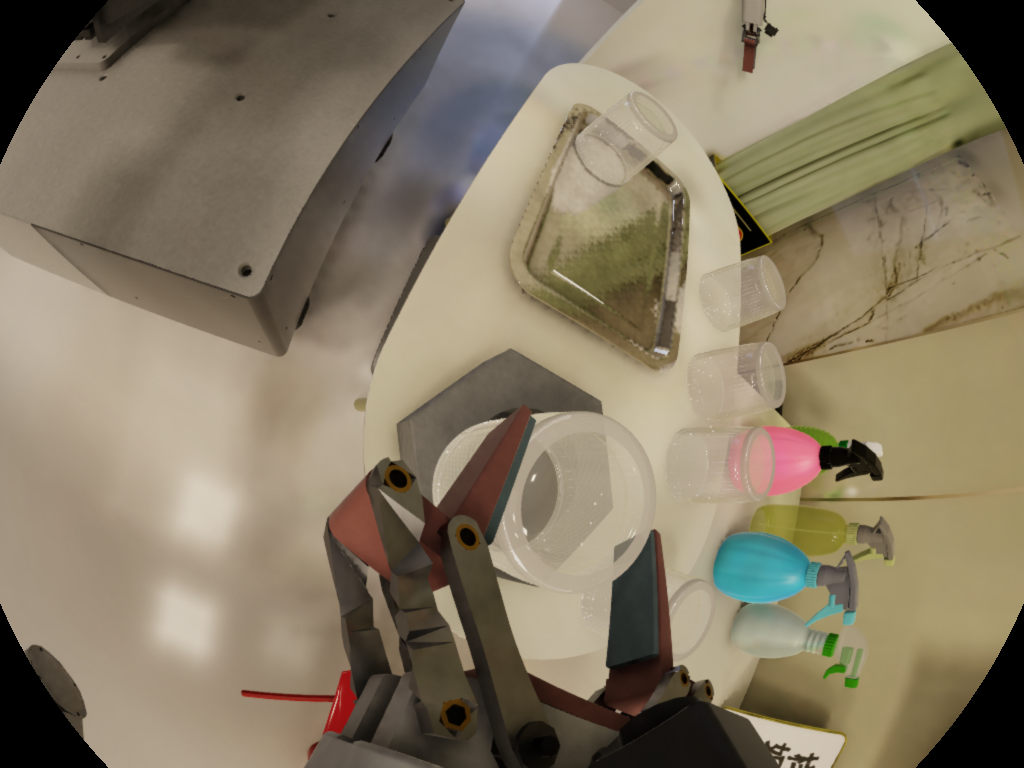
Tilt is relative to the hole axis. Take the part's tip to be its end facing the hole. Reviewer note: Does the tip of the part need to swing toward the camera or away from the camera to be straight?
The tip needs to swing 6° toward the camera.
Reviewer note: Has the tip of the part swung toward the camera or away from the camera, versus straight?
The tip has swung 6° away from the camera.
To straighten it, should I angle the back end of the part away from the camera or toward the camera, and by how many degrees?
Away from the camera, 6 degrees
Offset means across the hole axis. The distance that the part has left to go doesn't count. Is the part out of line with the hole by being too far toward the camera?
Yes
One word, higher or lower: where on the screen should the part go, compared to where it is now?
higher
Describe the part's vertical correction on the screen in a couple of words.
Move it up
